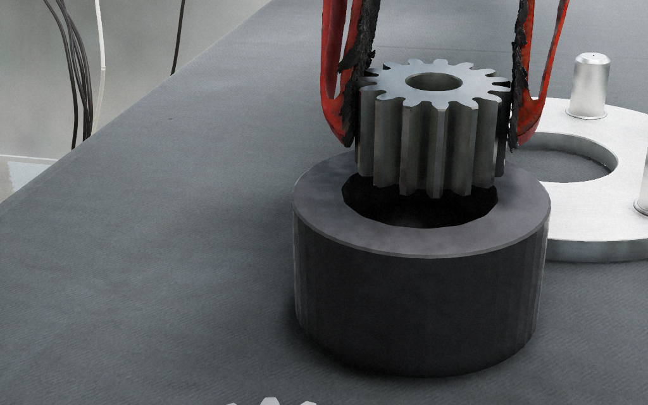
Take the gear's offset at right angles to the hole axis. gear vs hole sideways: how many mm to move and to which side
2.4 mm, left

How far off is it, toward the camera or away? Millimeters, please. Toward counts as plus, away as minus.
-9.8 mm

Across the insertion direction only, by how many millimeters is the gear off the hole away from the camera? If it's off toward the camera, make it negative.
+9.8 mm
